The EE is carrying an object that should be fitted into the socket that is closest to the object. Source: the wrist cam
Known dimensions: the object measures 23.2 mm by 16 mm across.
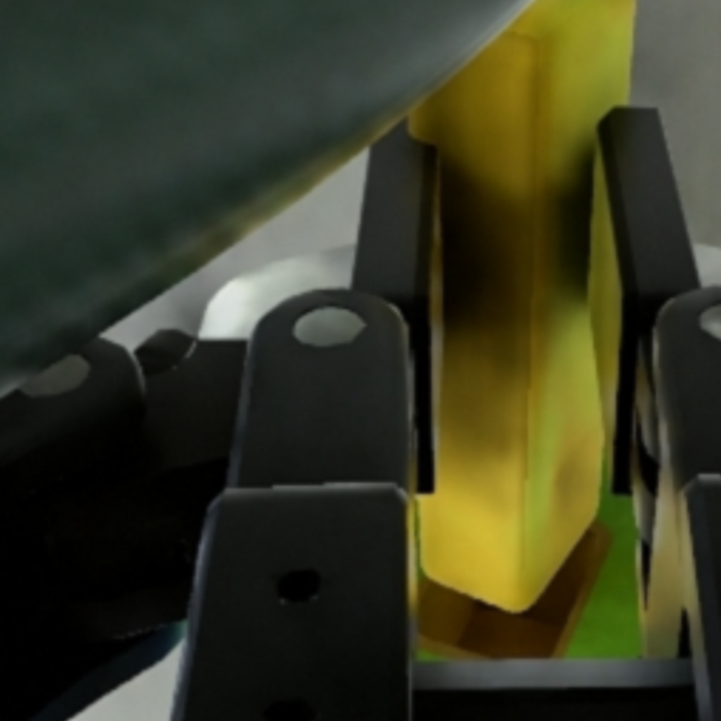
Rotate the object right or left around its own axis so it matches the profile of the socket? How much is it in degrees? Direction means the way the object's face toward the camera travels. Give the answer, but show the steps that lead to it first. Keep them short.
Across its leading end, its midline runs from (459, 529) to (564, 567)
Matched to the socket, that would run from (456, 533) to (567, 562)
So it's rolled about 8° left
Final answer: Right, 8°

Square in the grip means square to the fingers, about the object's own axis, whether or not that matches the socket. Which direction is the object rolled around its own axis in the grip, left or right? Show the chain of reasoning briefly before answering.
Across its leading end, its midline runs from (459, 529) to (564, 567)
Square in the fingers, that would run from (452, 548) to (569, 547)
So it's rolled about 29° left
Final answer: Left

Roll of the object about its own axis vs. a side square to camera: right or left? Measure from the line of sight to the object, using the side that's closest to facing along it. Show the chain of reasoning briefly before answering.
Across its leading end, its midline runs from (459, 529) to (564, 567)
Square to the camera, that would run from (452, 546) to (569, 549)
So it's rolled about 27° left
Final answer: Left

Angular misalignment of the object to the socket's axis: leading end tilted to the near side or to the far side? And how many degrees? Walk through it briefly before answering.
If it were straight, the object would be seen about 45° from end-on
It's seen about 47° from end-on
Its tail end leans 47 - 45 = 2° to the far side, so its leading end points to the near side
Final answer: Near side, 2°

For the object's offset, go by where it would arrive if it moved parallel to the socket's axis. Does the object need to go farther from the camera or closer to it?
Closer to the camera, by 3.0 mm.

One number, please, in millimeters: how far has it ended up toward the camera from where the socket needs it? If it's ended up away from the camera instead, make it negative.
-3.0 mm

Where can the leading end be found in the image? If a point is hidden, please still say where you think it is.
(511, 548)

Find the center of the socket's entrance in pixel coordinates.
(508, 579)

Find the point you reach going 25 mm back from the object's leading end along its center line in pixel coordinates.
(514, 389)

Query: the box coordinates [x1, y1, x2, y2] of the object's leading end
[415, 480, 600, 625]

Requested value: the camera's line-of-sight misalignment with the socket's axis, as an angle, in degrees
44°

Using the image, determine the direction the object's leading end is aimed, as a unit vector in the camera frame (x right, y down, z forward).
[-0.03, 0.83, 0.55]

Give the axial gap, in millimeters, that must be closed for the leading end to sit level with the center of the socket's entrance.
2.7 mm

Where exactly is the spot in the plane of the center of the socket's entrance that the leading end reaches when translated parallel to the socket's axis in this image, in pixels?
(510, 562)

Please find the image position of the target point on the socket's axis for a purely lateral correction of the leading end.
(509, 565)
